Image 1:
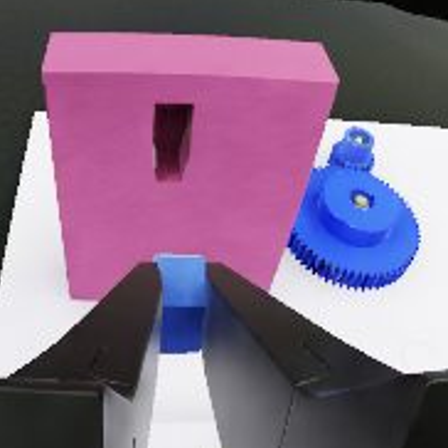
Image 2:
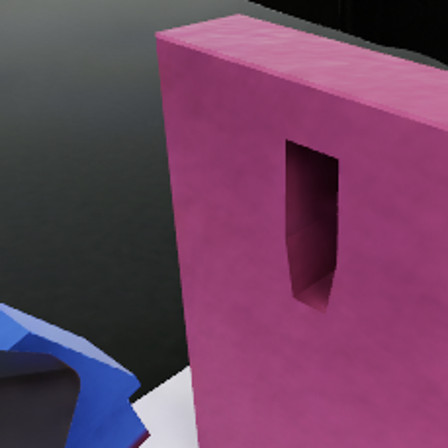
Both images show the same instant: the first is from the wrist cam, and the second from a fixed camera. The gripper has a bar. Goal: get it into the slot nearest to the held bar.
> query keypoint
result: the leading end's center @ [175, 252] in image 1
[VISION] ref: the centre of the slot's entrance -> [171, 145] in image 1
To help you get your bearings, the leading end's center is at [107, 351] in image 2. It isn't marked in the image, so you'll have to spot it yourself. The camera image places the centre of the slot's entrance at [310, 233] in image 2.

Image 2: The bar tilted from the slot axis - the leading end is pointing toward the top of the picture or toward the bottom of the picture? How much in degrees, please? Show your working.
Leading end at [107, 351]
10 mm back along its center line: [34, 417]
If it were straight, that would be at [24, 399]
The difference has a component of 20.6 px toward the bottom of the picture
At about 9.62 px/mm, that's 20.6 / 9.62 = 2.1 mm
Its tail end leans asin(2.1 / 10) = 12° that way, so its leading end points toward the top of the picture
=> 12° up
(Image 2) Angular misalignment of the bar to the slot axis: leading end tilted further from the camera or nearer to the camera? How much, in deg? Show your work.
If it were straight, the bar would be seen about 67° from end-on
It's seen about 78° from end-on
Its tail end leans 78 - 67 = 11° further from the camera, so its leading end points nearer to the camera
=> 11° nearer
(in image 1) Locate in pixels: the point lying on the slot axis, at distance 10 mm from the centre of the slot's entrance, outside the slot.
[173, 171]
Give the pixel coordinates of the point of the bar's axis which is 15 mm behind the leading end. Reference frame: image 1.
[177, 320]
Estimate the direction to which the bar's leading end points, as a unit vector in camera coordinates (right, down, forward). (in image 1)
[0.02, -0.90, 0.44]
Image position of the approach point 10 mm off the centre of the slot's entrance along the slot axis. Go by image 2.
[263, 261]
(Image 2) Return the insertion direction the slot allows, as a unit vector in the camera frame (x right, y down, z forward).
[0.60, -0.41, 0.69]
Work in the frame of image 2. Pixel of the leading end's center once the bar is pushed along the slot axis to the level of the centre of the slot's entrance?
[309, 233]
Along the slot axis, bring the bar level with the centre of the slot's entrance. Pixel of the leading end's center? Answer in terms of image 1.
[170, 145]
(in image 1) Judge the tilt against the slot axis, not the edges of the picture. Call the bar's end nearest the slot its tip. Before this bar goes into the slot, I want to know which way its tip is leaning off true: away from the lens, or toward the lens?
Toward the lens
